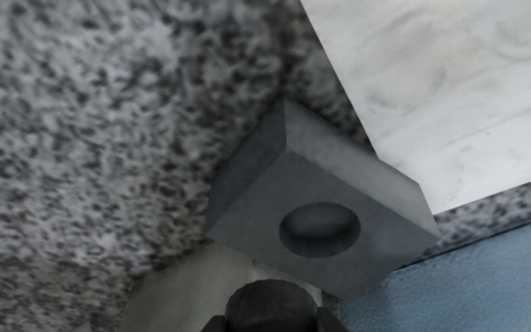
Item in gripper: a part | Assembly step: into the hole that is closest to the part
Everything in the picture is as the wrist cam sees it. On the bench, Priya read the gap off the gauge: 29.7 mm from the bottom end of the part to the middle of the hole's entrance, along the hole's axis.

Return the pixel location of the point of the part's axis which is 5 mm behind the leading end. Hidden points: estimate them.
(271, 326)

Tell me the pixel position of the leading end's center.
(271, 311)

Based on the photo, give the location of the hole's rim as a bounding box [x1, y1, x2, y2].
[278, 201, 361, 258]

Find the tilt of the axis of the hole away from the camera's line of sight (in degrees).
48 deg

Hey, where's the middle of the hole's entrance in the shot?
(319, 231)

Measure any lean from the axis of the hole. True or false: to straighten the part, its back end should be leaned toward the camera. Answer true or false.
false

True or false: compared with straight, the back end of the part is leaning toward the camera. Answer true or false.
true

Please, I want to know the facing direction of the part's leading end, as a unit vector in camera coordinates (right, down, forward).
[0.01, -0.48, 0.88]

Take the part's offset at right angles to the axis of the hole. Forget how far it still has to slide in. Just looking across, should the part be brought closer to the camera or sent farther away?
farther away

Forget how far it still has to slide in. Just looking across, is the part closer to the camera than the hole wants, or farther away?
closer
